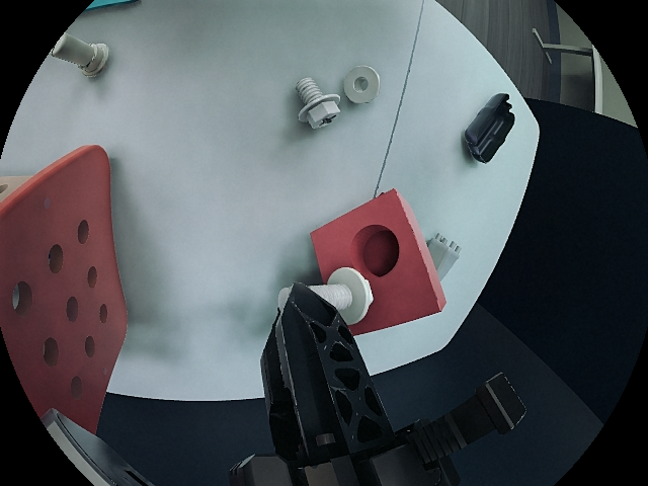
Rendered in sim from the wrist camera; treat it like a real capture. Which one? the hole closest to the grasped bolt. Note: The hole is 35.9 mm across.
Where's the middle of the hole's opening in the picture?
(373, 251)
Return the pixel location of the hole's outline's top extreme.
(373, 224)
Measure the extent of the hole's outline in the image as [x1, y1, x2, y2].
[349, 224, 399, 277]
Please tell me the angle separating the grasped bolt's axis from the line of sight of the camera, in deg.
41°
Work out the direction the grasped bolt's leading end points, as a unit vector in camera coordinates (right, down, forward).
[0.75, 0.07, 0.65]
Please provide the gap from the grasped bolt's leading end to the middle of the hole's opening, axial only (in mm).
11 mm
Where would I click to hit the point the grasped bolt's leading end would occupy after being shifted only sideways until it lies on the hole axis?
(366, 249)
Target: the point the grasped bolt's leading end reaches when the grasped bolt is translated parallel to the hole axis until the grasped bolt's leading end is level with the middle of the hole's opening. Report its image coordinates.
(366, 293)
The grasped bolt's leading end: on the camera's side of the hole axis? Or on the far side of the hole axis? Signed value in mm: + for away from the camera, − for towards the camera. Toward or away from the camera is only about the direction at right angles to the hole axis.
+4
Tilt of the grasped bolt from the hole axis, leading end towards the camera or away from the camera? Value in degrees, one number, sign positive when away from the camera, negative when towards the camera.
-15
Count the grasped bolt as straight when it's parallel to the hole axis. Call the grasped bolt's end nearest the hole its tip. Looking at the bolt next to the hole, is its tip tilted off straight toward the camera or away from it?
Its tip is tilted off toward the camera.
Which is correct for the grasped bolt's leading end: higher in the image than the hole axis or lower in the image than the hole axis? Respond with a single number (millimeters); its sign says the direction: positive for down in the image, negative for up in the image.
+28
